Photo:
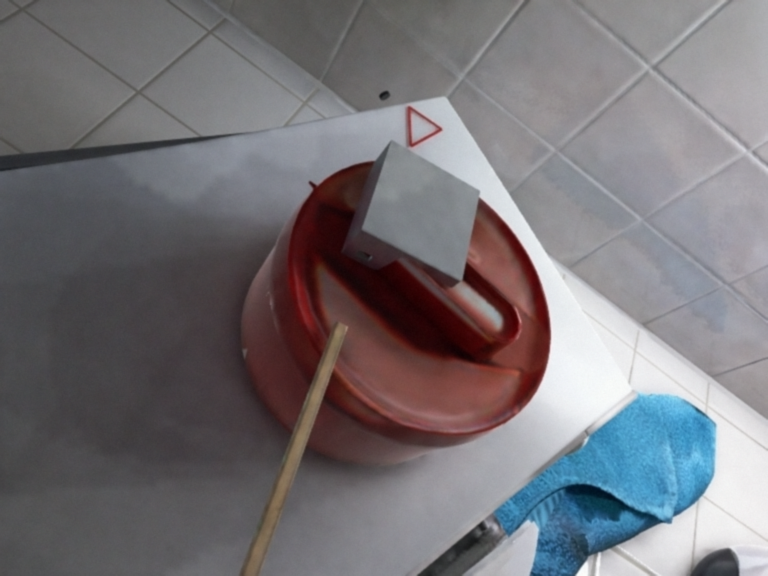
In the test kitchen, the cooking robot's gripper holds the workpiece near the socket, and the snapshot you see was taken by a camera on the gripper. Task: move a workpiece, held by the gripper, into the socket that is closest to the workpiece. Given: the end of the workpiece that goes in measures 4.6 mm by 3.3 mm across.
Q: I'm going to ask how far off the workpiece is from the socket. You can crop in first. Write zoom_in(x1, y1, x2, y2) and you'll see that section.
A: zoom_in(240, 190, 480, 430)
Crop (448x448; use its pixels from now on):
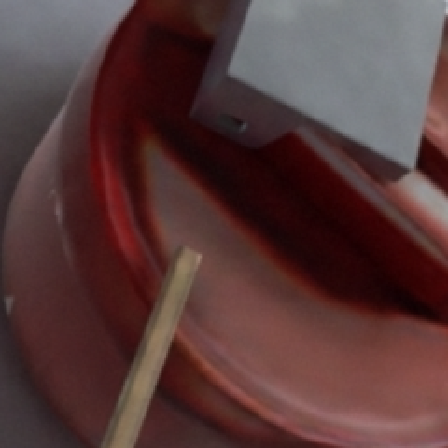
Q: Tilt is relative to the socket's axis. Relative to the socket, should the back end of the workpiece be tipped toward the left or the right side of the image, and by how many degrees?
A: Toward the right side, 2 degrees
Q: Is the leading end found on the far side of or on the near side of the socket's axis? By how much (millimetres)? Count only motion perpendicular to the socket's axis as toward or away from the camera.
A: 1.8 mm to the near side
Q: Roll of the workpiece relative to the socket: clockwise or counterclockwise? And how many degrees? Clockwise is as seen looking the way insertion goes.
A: Can't tell exactly from this view: somewhere between 20 deg clockwise and 14 deg counterclockwise. A closer look or another angle would help.
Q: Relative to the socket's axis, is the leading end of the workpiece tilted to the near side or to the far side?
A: Far side
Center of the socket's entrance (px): (230,123)
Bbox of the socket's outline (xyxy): [213, 113, 246, 134]
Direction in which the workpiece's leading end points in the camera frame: [0.24, -0.74, 0.63]
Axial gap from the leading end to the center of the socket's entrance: 32.7 mm
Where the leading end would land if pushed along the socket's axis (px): (232,118)
